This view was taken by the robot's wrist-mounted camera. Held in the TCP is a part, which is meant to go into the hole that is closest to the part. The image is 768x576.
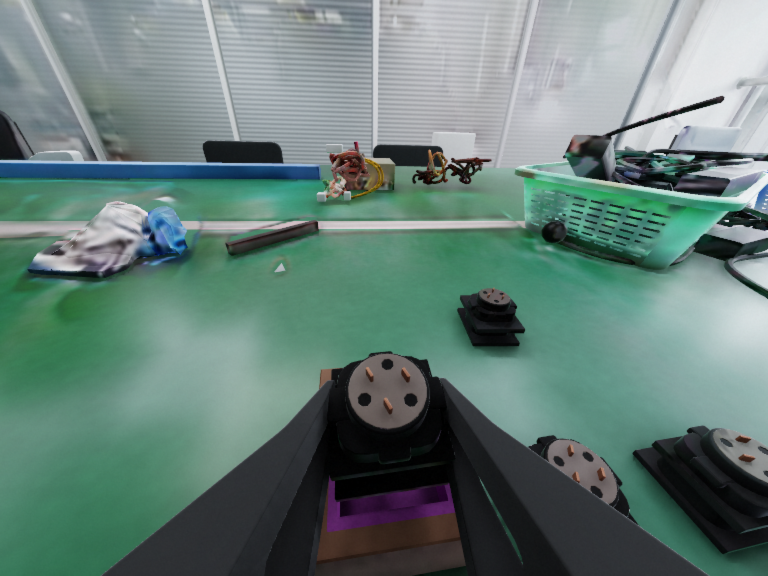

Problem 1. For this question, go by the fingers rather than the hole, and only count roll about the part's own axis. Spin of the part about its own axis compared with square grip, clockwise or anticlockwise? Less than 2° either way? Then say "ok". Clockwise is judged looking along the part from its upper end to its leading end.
anticlockwise
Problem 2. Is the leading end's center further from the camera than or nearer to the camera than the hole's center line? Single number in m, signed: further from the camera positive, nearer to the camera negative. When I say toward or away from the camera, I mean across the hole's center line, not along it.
-0.002
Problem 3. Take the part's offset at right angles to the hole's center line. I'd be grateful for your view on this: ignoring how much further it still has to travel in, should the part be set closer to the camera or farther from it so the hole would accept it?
farther
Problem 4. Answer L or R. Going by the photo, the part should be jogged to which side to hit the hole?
R
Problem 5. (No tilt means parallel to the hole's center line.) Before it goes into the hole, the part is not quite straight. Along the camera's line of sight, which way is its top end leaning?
Toward the camera
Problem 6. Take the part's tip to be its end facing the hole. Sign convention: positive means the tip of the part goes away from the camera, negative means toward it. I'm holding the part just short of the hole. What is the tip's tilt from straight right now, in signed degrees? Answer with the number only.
10
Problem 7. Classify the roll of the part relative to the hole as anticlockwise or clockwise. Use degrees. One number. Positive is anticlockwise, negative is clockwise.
0
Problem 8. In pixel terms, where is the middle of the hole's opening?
[386, 446]
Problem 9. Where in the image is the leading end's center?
[385, 428]
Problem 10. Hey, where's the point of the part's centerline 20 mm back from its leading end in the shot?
[386, 407]
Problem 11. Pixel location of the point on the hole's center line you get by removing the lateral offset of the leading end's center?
[387, 424]
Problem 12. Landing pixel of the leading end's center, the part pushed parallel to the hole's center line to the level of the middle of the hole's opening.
[384, 450]
